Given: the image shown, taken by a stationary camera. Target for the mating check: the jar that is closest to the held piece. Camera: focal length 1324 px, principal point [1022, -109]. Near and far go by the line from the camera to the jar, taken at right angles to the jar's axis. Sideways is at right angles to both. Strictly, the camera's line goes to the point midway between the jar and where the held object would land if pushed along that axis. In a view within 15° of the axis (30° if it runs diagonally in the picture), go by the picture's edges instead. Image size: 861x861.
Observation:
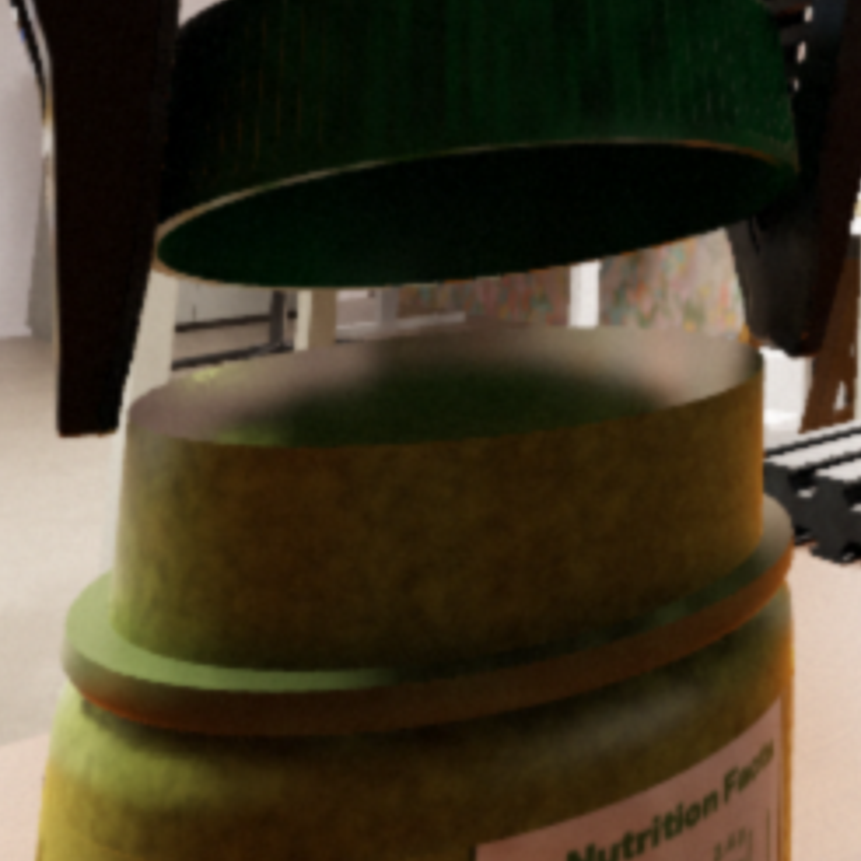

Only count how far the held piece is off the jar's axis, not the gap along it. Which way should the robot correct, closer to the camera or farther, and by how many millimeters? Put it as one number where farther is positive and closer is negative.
-7.6 mm
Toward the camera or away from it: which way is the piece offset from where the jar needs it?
Away
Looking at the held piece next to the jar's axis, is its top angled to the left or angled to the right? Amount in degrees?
Left, 5°
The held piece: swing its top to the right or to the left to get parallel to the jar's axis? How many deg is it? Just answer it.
Right, 5°
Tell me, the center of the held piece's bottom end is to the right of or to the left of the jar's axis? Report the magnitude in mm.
Right, 1.7 mm
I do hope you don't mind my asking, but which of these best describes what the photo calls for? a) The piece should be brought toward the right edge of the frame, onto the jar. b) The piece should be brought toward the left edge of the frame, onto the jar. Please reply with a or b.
b
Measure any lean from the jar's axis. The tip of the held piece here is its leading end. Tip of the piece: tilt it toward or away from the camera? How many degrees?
Away, 16°
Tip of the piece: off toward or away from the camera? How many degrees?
Toward, 16°
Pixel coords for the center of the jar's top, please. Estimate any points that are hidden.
[471, 372]
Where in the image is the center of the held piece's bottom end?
[496, 224]
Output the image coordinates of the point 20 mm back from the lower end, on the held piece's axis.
[490, 53]
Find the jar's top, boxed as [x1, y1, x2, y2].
[126, 326, 764, 441]
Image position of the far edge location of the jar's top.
[475, 329]
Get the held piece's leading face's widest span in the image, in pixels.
668 px
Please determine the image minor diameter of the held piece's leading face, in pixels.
134 px
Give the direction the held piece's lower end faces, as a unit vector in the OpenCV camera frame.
[0.19, 0.90, -0.38]
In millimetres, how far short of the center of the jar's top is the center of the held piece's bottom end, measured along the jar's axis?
14.3 mm
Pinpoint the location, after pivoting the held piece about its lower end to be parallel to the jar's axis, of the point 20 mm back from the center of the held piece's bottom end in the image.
[506, 43]
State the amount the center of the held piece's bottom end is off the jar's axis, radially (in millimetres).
7.8 mm
